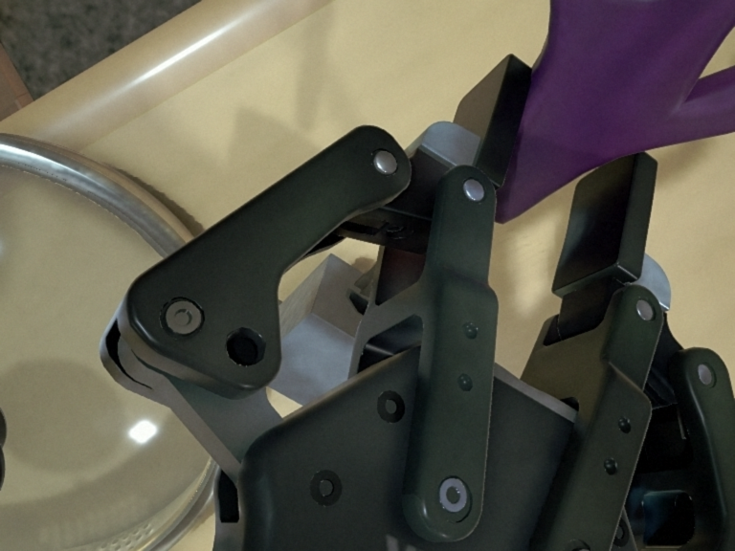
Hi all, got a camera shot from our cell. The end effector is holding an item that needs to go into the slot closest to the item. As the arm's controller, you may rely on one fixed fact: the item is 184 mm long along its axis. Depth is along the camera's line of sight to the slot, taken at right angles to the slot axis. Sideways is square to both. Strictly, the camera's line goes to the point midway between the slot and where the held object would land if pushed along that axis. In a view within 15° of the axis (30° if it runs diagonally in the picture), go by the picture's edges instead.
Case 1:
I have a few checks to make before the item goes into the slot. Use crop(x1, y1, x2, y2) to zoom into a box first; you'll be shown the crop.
crop(300, 250, 400, 350)
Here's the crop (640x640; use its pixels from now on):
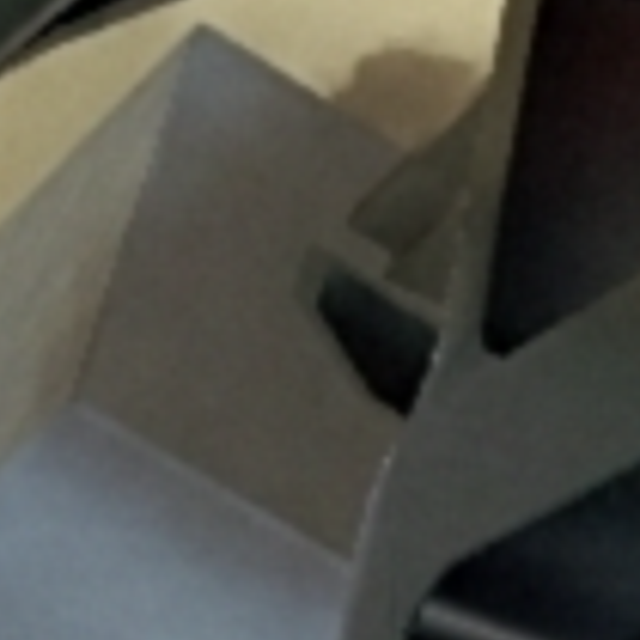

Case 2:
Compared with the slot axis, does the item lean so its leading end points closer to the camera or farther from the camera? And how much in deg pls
Farther, 9.5°

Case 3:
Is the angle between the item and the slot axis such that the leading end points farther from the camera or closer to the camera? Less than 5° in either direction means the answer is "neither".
Farther

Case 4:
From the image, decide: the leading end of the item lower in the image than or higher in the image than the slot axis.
Higher

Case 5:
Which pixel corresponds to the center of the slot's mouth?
(424, 375)

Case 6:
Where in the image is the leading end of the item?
(409, 272)

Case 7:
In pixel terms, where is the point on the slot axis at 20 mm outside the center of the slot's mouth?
(639, 189)

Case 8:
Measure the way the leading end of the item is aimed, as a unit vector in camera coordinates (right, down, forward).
[-0.47, 0.43, 0.77]

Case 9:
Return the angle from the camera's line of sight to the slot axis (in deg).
47.4°

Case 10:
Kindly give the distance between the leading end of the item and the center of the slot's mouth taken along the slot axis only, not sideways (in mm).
2.3 mm

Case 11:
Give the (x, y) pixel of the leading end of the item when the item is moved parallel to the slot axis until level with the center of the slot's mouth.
(386, 293)

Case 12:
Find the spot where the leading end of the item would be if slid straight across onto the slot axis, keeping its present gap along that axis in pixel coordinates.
(448, 354)
